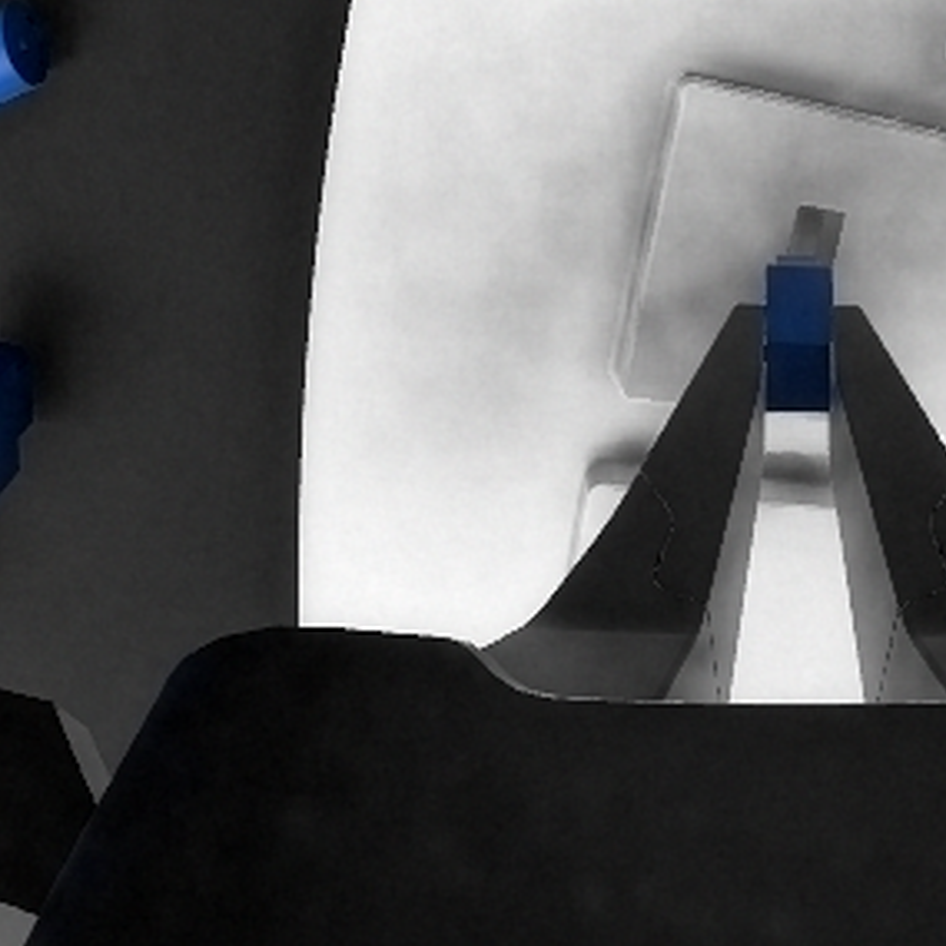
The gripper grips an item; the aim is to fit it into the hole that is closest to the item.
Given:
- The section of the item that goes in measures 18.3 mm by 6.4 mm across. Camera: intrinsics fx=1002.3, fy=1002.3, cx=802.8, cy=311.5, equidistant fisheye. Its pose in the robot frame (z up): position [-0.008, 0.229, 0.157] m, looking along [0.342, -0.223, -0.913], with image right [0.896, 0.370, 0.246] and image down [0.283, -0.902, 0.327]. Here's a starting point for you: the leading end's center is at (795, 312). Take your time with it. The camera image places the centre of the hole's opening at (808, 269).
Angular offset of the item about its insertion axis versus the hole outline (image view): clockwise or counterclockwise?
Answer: counterclockwise
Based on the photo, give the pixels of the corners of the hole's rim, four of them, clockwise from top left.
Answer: (800, 204), (846, 213), (815, 332), (770, 324)
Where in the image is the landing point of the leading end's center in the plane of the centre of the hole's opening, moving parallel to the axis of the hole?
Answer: (793, 309)
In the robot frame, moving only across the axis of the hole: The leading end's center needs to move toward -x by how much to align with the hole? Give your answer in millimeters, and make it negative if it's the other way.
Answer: 0.2
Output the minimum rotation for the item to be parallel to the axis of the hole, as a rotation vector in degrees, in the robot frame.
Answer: [-4, 12, 0]
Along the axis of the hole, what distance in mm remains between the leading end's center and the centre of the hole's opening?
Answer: 1.6 mm
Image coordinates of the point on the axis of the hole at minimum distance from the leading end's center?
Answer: (810, 272)
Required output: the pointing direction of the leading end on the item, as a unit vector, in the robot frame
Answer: [0.22, 0.07, -0.97]
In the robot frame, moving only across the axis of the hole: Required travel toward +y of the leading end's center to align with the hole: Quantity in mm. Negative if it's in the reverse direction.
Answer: 6.7
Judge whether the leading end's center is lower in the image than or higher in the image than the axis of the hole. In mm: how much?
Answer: 6.3 mm lower
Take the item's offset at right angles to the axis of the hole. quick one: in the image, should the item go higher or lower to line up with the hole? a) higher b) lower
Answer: a
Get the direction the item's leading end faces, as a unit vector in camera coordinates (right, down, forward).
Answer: [-0.02, -0.32, 0.95]
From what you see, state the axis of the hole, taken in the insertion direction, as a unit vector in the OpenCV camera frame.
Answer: [-0.25, -0.33, 0.91]
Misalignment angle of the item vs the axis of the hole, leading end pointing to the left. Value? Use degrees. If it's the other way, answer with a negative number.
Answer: -13
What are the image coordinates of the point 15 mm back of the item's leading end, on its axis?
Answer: (796, 347)
